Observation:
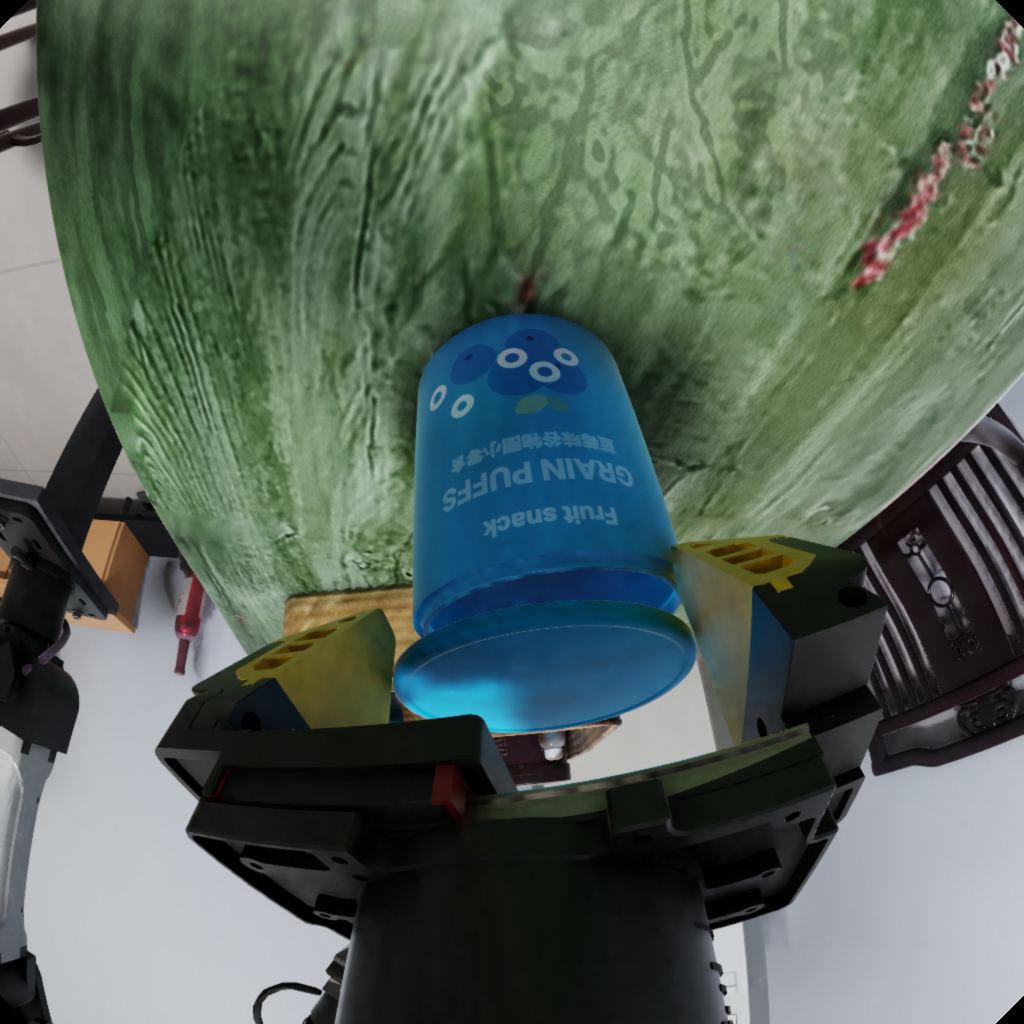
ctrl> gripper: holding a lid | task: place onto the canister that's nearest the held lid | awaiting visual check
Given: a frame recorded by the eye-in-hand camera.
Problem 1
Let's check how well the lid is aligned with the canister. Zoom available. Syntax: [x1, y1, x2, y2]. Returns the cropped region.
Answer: [280, 340, 780, 840]
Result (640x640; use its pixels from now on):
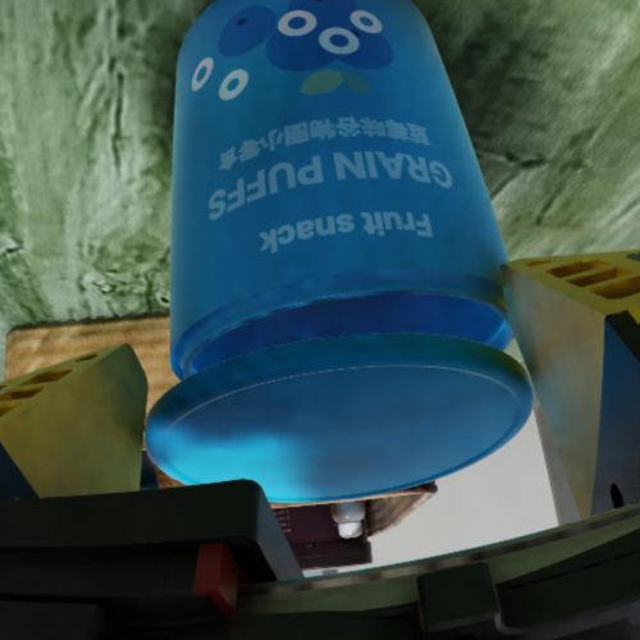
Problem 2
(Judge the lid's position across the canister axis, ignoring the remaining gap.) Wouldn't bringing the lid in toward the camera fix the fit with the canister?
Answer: Yes
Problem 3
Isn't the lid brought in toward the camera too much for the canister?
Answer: No
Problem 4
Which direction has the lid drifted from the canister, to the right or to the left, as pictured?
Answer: It has drifted to the left.
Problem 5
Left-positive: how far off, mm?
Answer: 5.0 mm
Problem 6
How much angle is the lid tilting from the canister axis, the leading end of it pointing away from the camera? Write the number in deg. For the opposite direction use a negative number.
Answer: 8.0
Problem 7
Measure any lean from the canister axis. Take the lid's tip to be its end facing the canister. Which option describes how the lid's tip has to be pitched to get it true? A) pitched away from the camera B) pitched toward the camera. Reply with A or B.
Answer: B
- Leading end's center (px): (340, 431)
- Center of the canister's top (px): (351, 367)
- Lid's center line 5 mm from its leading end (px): (343, 449)
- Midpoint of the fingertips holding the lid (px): (314, 328)
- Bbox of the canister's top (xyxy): [182, 290, 514, 414]
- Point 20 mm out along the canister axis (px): (361, 438)
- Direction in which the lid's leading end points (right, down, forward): [-0.07, -0.75, 0.66]
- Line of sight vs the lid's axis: 68.4°
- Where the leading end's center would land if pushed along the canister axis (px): (333, 372)
